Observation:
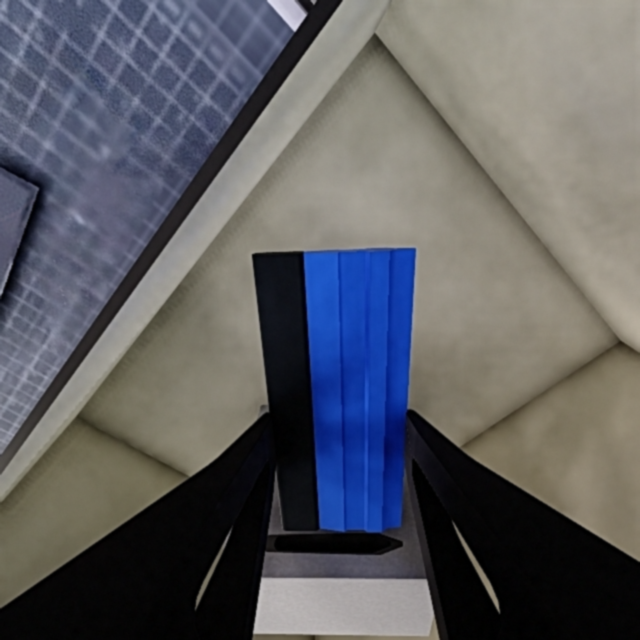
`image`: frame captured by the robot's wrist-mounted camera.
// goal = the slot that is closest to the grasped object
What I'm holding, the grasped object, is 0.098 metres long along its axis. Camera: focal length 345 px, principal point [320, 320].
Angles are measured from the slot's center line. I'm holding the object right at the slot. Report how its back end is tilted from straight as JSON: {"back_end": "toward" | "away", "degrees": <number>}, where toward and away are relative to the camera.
{"back_end": "away", "degrees": 7}
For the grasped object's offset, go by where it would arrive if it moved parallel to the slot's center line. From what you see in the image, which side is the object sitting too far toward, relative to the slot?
The right
